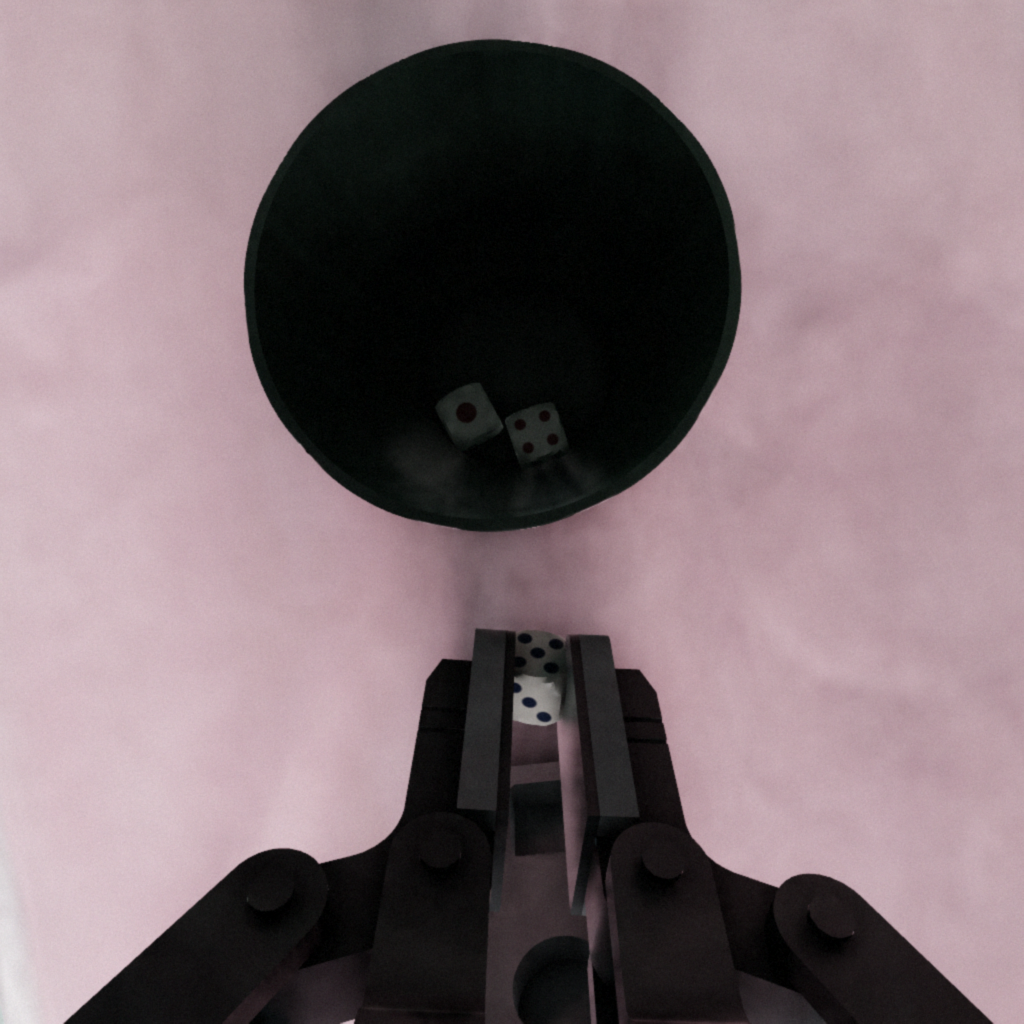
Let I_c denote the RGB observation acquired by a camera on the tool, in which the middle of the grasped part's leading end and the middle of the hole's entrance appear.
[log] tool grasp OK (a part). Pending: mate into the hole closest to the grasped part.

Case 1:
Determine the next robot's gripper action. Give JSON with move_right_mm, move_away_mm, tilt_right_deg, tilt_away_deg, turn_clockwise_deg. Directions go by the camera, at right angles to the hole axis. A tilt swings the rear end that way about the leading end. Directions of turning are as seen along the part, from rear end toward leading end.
{"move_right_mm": 0.1, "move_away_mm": 1.8, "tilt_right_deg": -11, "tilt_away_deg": 5, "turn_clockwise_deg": -12}

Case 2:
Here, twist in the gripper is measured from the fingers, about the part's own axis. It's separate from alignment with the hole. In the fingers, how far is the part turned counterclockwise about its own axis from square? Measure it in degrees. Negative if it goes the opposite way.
-10
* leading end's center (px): (532, 700)
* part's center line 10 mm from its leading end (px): (537, 659)
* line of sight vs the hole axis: 38 degrees
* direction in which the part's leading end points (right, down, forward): [-0.06, 0.82, 0.57]

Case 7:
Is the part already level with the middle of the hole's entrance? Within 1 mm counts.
no
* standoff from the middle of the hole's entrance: 33.1 mm
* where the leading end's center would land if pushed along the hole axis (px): (553, 822)
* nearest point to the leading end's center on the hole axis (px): (531, 692)
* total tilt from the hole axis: 12 degrees
